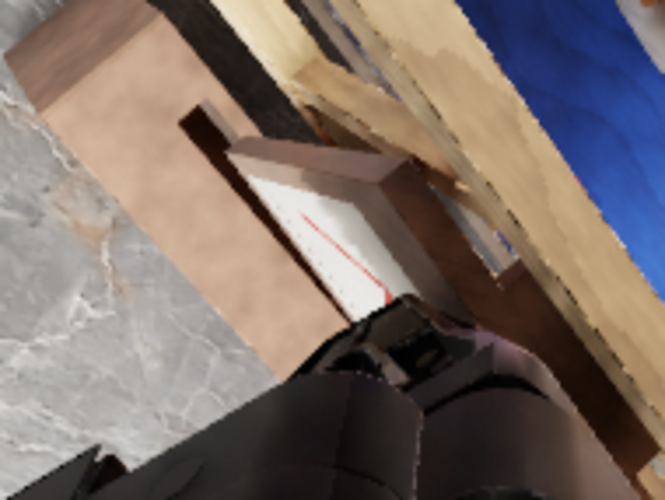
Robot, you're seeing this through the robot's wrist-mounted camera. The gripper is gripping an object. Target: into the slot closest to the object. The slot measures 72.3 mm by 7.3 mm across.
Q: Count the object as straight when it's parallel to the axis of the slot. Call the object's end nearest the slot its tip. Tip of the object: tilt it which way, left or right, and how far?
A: 2° to the left
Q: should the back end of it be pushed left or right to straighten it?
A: right
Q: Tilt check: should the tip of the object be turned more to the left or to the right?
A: left
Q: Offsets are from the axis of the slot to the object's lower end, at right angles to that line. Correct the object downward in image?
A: No
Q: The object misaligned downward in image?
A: Yes
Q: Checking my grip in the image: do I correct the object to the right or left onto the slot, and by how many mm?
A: Left, 1.3 mm
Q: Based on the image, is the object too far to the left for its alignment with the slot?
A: No
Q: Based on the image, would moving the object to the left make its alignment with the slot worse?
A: No
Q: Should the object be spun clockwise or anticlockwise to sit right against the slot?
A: anticlockwise
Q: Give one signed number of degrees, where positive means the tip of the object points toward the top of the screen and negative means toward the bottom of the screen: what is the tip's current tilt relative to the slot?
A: -12
